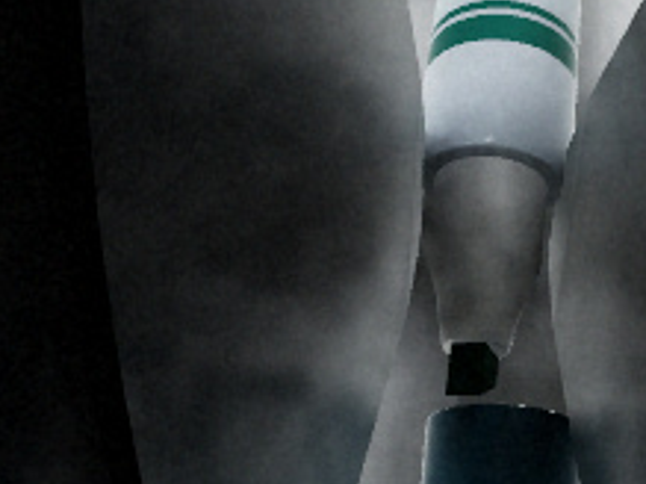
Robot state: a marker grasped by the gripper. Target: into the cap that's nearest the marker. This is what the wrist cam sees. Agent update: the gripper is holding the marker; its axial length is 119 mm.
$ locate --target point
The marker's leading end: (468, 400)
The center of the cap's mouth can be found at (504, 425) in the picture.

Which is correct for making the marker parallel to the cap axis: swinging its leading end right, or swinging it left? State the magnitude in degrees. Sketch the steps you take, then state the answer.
Leading end at (468, 400)
30 mm back along its center line: (494, 128)
If it were straight, that would be at (490, 128)
The difference has a component of 3.7 px right
At about 9.35 px/mm, that's 3.7 / 9.35 = 0.4 mm
Its back end leans asin(0.4 / 30) = 1° that way, so its leading end points left
So: right, 1°

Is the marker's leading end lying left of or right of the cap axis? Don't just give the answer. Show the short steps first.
Leading end at (468, 400), cap at (504, 425)
Gap along the axis ≈ 2.2 mm
Pushed straight in, it lands at (466, 423)
Its miss has a component of 38.6 px left
Scale that way ≈ 11.11 px/mm
Offset = 38.6 / 11.11 = 3.5 mm
So: left

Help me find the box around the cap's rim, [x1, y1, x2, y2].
[436, 405, 574, 442]

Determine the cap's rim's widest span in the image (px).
138 px

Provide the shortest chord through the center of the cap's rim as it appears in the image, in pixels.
36 px

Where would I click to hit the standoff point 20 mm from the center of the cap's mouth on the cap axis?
(517, 230)

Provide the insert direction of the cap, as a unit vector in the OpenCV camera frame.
[-0.06, 0.84, -0.54]

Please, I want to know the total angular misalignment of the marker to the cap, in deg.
1°

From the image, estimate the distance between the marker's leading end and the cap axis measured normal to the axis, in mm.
3.5 mm
